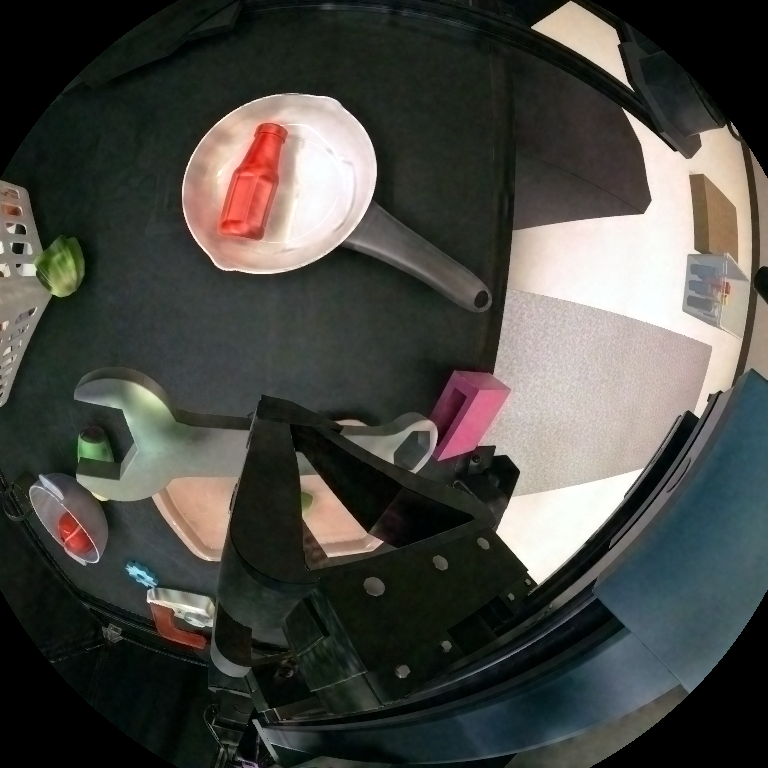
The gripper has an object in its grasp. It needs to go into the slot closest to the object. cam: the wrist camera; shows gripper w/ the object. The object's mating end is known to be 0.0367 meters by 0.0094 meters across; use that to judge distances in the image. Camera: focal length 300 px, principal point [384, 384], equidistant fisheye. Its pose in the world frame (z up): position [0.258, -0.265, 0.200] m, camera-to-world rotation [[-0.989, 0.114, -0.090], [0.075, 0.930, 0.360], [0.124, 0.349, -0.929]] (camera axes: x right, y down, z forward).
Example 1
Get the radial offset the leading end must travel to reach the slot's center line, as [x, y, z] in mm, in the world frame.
[-2.7, -14.4, -4.2]
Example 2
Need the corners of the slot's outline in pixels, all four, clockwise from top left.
[455, 387], [467, 397], [438, 447], [427, 436]
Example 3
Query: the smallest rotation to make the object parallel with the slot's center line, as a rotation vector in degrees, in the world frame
[-4, 1, 7]
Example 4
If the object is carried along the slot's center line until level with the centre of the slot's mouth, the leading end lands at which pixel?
[443, 442]
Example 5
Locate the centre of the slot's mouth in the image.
[446, 418]
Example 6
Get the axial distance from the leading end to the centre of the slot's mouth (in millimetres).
14.9
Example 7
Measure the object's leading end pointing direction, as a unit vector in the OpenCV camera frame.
[0.71, 0.13, 0.69]
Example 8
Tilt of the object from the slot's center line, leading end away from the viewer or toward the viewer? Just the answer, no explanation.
Away
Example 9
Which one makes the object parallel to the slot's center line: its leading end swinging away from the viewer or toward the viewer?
Toward
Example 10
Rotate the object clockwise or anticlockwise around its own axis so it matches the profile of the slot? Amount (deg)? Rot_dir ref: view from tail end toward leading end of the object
11.0° clockwise
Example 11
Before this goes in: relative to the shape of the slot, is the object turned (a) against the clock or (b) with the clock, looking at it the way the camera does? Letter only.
a
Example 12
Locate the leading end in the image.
[428, 446]
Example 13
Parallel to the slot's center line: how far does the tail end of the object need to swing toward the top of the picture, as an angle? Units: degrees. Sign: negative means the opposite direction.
-6.3
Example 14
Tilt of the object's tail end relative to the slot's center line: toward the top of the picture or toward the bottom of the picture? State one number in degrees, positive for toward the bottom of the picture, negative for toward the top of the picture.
-6.3
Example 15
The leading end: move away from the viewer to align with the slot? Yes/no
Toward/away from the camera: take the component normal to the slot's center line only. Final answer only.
No
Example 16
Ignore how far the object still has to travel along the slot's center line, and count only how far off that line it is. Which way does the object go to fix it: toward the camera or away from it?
Toward the camera, 5.1 mm.
